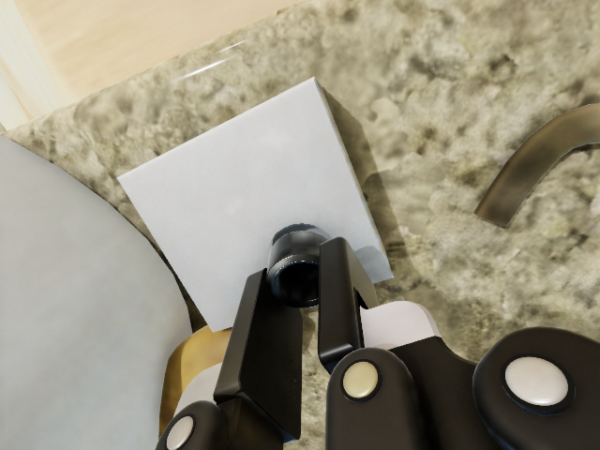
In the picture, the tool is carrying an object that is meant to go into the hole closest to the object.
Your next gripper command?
Swing the object's back end 10° to the left and 10° toward the viewer, pivoting on its leading end. Move the object 0.4 cm away from the viewer. Then push it straight in.
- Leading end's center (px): (302, 257)
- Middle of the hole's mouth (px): (302, 256)
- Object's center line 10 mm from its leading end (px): (302, 279)
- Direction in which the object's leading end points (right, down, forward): [0.01, -0.53, 0.85]
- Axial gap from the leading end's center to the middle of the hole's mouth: 0.9 cm
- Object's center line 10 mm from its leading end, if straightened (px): (297, 273)
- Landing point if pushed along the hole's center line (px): (305, 245)
